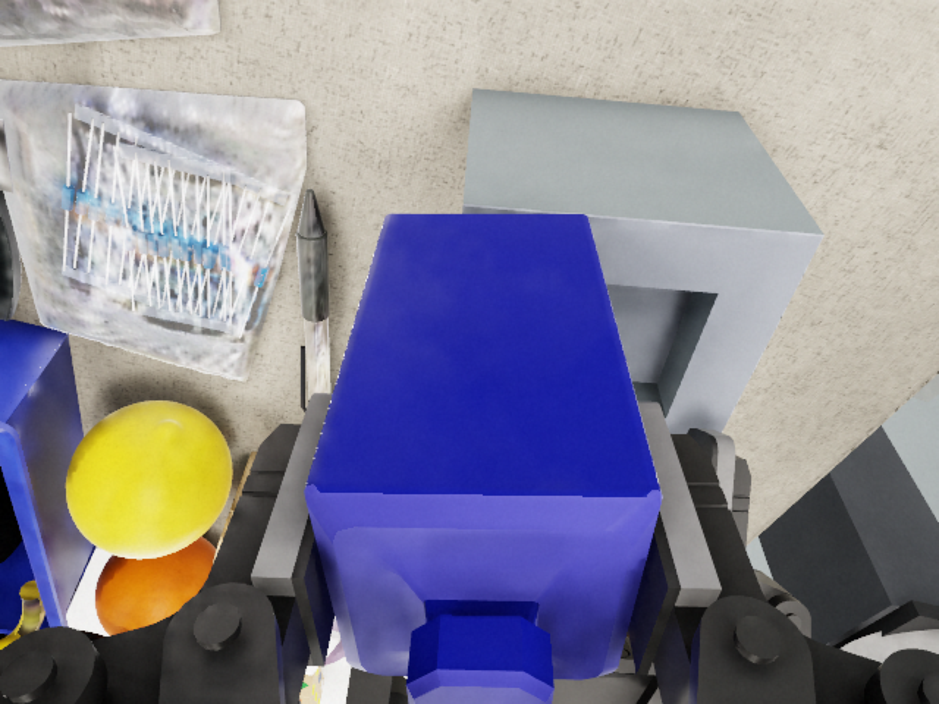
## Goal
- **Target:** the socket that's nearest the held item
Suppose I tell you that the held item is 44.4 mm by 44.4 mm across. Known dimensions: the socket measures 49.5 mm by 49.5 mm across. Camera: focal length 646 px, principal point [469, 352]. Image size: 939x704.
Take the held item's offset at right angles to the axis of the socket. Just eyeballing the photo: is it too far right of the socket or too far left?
It's too far left.
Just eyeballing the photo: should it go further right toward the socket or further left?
It should go further right.
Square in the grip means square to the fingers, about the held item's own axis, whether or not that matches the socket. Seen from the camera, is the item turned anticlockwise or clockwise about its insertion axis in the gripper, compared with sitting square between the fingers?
Anticlockwise
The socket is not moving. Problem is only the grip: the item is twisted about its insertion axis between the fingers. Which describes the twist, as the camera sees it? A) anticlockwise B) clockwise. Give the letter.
A
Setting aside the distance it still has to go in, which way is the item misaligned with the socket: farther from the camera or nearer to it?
Nearer
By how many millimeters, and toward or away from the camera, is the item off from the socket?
37 mm toward the camera.
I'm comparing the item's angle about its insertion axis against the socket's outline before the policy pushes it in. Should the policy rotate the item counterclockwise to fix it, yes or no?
No.
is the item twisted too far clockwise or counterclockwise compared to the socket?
counterclockwise
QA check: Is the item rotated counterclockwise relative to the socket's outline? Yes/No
Yes
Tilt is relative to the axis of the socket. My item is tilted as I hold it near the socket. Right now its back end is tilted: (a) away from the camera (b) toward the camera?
b
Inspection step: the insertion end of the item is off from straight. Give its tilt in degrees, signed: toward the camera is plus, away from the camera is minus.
-4°
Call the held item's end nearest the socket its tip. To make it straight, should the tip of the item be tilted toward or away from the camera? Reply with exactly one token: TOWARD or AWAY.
TOWARD
